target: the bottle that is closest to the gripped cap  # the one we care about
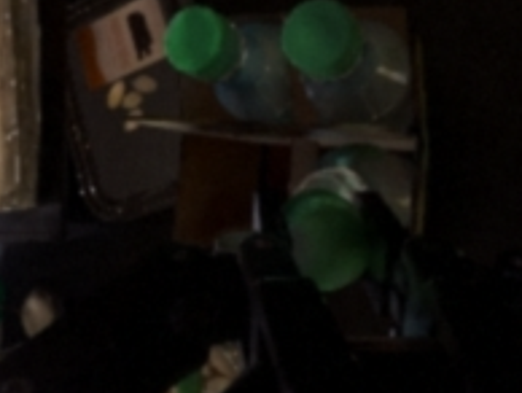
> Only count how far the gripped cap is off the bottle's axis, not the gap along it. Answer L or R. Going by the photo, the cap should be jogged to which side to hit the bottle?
L
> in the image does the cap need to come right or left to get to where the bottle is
left
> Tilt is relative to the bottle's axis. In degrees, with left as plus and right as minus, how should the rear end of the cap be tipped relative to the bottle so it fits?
+23°
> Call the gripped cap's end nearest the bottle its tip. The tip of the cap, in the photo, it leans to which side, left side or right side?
left
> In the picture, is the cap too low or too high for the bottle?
It's too low in the picture.
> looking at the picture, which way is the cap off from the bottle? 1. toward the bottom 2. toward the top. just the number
1
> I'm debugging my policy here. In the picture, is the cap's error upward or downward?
Downward
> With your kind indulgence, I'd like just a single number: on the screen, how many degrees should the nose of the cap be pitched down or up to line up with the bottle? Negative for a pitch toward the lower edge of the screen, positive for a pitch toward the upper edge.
-16°
